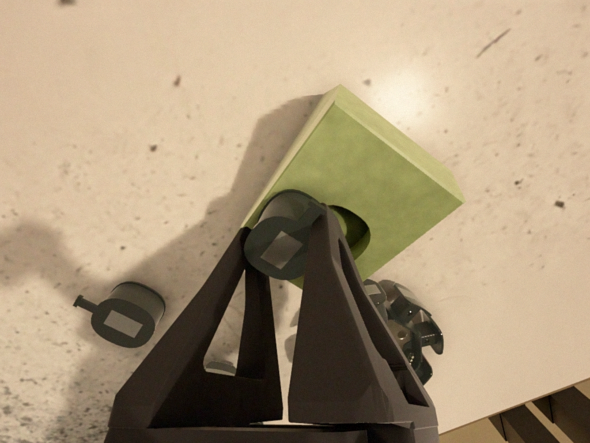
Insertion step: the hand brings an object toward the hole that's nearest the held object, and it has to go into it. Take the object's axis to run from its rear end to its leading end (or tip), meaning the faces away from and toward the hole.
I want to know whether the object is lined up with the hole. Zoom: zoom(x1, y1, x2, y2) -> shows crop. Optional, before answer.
zoom(180, 80, 420, 320)
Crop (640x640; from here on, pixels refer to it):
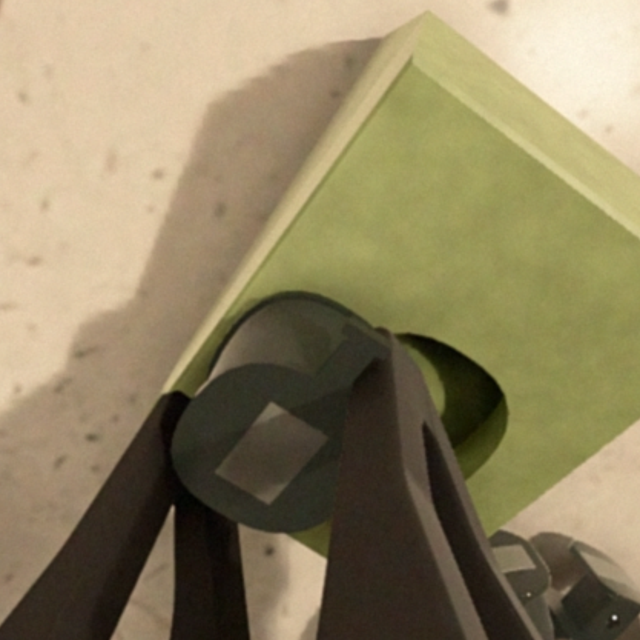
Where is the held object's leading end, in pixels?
x=299, y=376
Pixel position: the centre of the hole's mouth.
x=399, y=426
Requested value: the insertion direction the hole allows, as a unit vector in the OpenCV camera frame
[0.19, -0.56, 0.80]
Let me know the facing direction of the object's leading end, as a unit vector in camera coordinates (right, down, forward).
[0.21, -0.58, 0.79]
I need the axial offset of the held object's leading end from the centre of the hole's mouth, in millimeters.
0.4 mm
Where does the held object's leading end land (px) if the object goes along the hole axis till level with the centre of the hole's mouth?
x=299, y=374
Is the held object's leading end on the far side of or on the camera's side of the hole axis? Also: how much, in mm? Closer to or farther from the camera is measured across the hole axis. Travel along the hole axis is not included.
camera's side, 5.3 mm
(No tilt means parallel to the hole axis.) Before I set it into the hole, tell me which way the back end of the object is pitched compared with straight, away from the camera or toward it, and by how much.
Away from the camera by 2°
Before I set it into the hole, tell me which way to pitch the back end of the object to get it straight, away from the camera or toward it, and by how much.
Toward the camera by 2°
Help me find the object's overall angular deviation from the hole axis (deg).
2 degrees
